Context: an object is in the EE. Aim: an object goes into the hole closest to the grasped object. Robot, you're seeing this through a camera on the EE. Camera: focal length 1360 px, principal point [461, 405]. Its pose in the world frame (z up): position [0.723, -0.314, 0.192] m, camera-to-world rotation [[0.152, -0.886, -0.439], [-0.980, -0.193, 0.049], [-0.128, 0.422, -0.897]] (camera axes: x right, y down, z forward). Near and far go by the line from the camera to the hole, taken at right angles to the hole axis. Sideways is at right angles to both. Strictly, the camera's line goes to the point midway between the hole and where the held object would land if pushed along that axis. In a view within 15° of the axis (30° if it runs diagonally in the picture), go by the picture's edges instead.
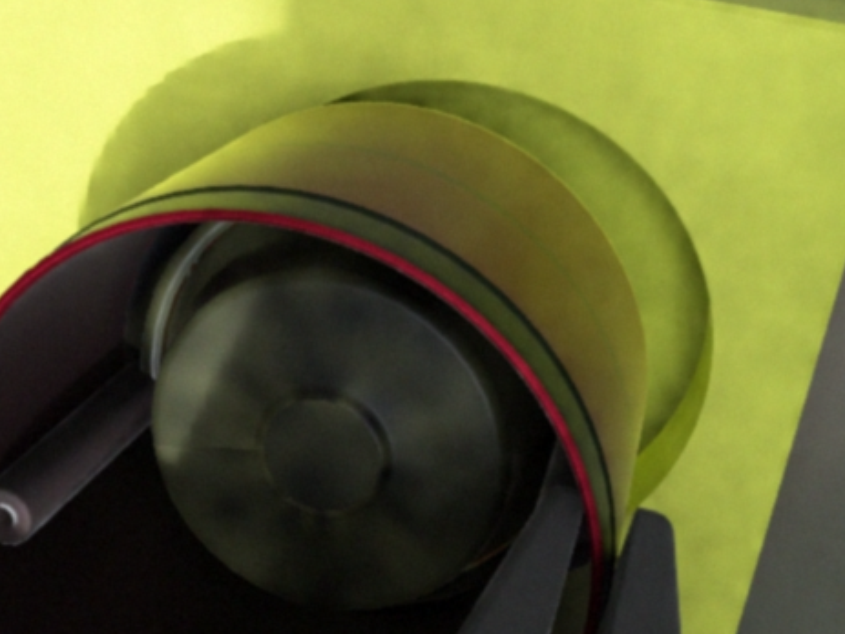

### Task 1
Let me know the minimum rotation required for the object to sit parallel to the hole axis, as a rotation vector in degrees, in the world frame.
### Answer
[4, -2, 0]
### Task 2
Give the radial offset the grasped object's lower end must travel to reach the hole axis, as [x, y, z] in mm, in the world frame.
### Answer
[1.7, -6.7, 0.0]
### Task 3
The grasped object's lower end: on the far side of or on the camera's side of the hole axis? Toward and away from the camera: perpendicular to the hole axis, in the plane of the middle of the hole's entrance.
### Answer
Far side
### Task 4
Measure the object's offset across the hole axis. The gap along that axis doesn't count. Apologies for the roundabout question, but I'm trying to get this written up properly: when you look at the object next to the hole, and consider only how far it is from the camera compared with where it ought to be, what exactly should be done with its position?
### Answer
Move it closer to the camera
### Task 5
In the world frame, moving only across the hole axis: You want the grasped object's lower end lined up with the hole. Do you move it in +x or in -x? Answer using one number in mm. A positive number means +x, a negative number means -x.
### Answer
1.7
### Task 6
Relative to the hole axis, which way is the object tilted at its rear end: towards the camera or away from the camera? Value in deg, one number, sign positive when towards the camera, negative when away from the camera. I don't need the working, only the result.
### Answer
1
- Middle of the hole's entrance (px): [446, 344]
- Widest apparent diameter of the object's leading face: 520 px
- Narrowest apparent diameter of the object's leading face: 469 px
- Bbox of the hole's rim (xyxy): [190, 81, 712, 569]
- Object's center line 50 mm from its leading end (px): [256, 548]
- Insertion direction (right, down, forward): [0.13, -0.42, 0.90]
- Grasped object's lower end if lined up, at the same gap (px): [440, 360]
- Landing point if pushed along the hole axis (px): [394, 346]
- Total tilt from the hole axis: 5°
